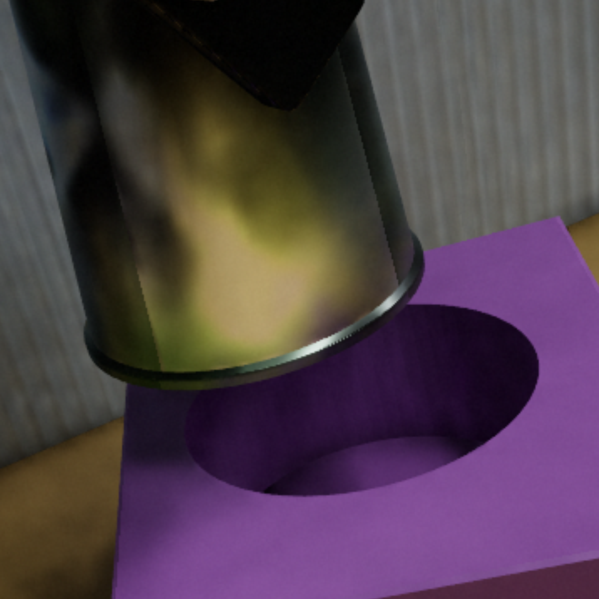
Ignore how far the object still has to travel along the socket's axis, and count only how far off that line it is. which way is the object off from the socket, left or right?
left
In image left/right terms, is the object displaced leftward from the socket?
Yes
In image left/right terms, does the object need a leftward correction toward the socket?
No
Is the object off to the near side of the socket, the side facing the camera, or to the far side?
far
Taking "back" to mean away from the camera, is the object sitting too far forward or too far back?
too far back
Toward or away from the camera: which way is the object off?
Away from the camera
